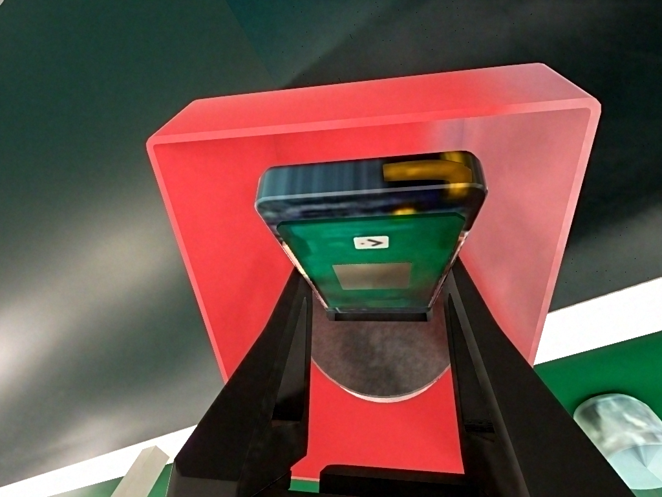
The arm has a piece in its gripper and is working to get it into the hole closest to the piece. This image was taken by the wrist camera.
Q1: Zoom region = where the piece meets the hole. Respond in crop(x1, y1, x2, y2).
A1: crop(180, 20, 500, 340)
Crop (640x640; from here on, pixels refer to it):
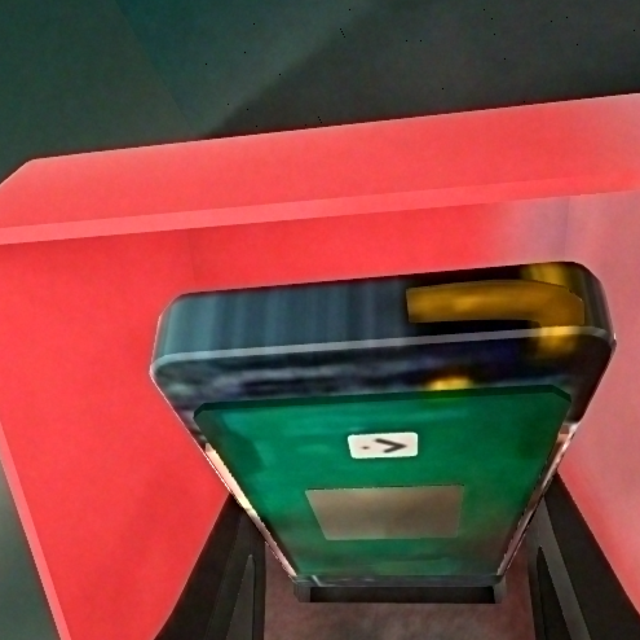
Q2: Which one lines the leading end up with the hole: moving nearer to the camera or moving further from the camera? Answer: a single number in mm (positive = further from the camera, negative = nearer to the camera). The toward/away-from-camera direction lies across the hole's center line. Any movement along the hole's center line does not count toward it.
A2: 0.5
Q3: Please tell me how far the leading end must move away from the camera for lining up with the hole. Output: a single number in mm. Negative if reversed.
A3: 0.5
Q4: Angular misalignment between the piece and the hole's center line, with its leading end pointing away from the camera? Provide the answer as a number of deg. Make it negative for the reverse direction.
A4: 4
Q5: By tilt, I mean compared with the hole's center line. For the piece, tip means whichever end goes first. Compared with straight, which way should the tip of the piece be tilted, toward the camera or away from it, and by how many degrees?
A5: Toward the camera, 4°
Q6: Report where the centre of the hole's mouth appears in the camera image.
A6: [396, 573]
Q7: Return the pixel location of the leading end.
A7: [394, 567]
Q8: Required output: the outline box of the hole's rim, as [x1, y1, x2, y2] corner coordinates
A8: [292, 543, 507, 603]
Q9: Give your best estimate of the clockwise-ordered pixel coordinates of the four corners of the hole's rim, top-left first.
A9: [296, 545], [501, 543], [507, 603], [292, 602]
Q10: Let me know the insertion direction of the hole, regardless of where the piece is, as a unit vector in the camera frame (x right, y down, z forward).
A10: [0.17, 0.49, 0.86]
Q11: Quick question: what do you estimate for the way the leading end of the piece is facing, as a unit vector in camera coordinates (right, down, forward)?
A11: [0.16, 0.43, 0.89]
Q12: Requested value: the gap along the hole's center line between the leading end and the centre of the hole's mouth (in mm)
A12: 6.0
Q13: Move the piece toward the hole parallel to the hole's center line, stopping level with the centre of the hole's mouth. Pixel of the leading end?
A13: [395, 574]
